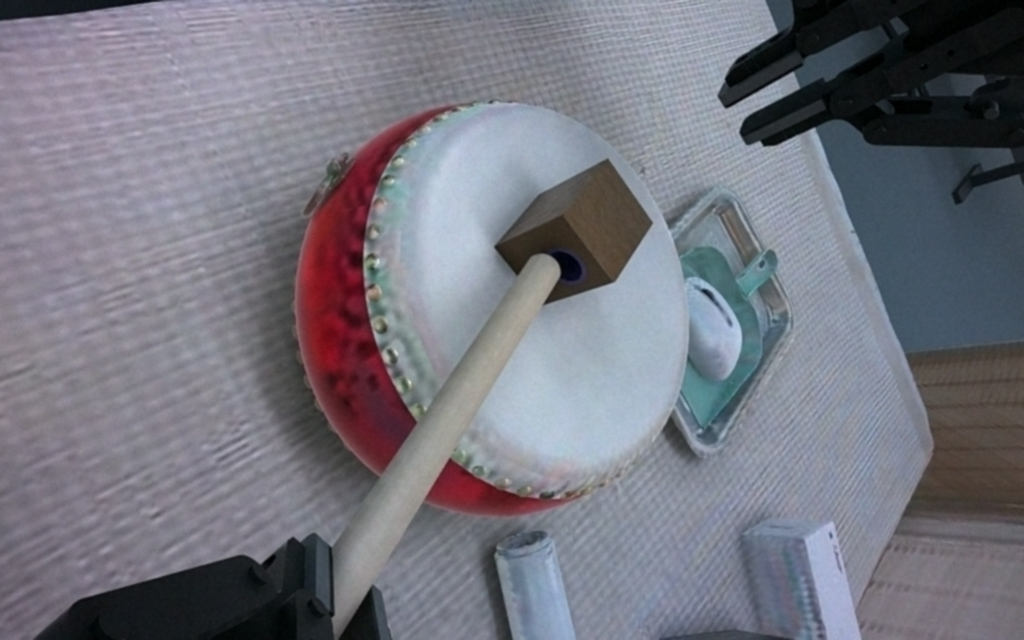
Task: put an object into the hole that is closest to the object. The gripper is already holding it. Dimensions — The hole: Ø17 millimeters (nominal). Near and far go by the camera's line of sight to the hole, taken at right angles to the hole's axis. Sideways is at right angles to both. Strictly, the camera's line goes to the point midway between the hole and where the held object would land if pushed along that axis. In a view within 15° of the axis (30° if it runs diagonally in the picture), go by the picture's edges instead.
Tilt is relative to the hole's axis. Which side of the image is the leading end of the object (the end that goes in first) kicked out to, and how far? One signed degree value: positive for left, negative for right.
3.2°
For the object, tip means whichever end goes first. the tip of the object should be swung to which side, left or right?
right
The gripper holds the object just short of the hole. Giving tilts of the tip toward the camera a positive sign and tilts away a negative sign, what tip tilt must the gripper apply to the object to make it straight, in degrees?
+6.9°
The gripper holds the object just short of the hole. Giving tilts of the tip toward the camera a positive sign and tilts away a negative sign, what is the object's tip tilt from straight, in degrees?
-6.9°
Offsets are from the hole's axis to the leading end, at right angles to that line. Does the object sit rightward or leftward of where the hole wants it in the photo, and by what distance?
Leftward, 7.0 mm
